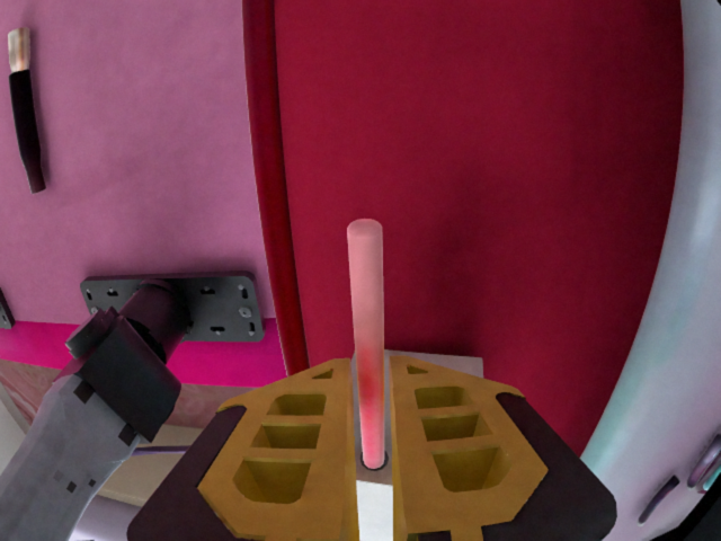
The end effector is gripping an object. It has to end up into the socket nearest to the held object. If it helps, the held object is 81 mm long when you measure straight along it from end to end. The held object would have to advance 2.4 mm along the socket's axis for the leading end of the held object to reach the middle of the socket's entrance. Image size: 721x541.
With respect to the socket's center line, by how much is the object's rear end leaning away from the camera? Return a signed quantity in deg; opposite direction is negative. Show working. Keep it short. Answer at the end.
If it were straight, the object would be seen about 34° from end-on
It's seen about 32° from end-on
Its rear end leans 34 - 32 = 2° toward the camera, so its leading end points away from the camera
Final answer: -2
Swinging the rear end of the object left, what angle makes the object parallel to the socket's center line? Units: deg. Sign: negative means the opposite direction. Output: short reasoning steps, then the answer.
Leading end at (373, 460)
50 mm back along its center line: (369, 347)
If it were straight, that would be at (370, 344)
The difference has a component of 1.2 px left
At about 4.15 px/mm, that's 1.2 / 4.15 = 0.3 mm
Its rear end leans asin(0.3 / 50) = 0° that way
Final answer: 0
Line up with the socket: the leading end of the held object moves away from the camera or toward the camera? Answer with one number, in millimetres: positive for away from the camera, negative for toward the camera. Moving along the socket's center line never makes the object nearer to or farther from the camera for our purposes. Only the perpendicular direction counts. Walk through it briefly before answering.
Leading end at (373, 460), socket at (374, 458)
Gap along the axis ≈ 2.4 mm
Pushed straight in, it lands at (373, 464)
Its miss has a component of 5.7 px toward the camera
Scale that way ≈ 2.37 px/mm
Offset = 5.7 / 2.37 = 2.4 mm
Final answer: 2.4
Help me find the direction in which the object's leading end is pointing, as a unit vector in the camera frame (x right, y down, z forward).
[0.05, 0.88, 0.47]
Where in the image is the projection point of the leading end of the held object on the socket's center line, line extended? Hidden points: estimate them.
(374, 454)
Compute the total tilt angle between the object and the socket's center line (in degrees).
1 deg
